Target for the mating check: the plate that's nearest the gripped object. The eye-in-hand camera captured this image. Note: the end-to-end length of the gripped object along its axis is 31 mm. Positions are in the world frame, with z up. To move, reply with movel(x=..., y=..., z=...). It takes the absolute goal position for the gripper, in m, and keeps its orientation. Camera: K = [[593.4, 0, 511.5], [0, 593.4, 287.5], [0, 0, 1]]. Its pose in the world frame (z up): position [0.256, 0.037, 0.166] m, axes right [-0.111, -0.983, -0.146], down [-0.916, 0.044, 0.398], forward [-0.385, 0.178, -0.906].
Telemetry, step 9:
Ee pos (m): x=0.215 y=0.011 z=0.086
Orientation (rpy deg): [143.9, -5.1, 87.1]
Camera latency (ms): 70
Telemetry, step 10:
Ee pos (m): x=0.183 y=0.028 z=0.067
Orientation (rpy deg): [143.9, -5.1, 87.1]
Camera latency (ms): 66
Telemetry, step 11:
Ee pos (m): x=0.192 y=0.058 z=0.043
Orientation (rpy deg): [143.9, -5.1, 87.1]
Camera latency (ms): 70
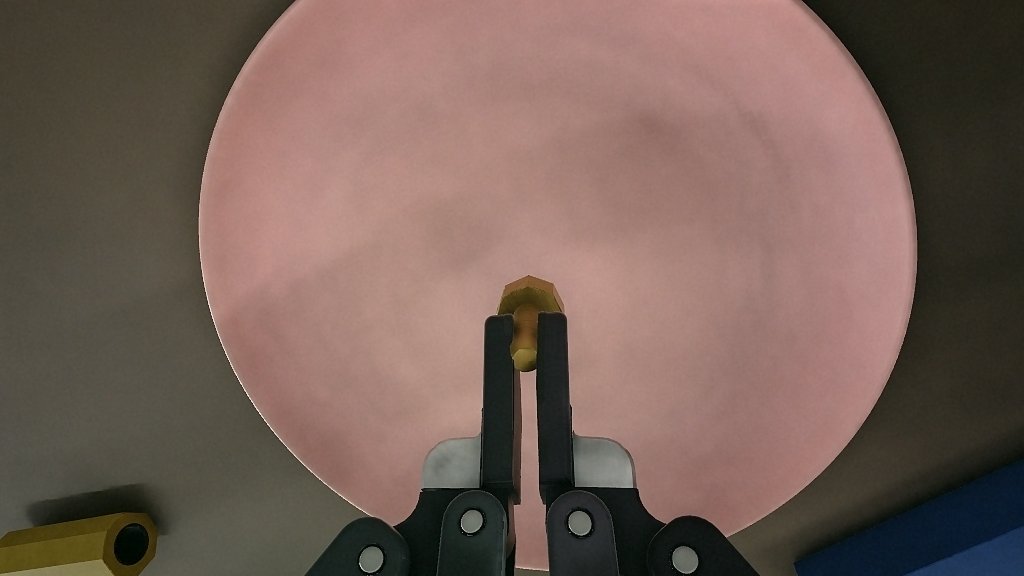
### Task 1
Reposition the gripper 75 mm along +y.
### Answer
movel(x=0.192, y=0.133, z=0.043)
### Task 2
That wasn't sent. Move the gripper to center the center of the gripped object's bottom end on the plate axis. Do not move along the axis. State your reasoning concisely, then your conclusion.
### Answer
Now at x=0.192 y=0.058 z=0.043
Move by x=-0.008 y=0.002 z=0.000
x: 0.192 - 0.008 = 0.184
y: 0.058 + 0.002 = 0.060
z: 0.043 + 0.000 = 0.043
=> movel(x=0.184, y=0.060, z=0.043)
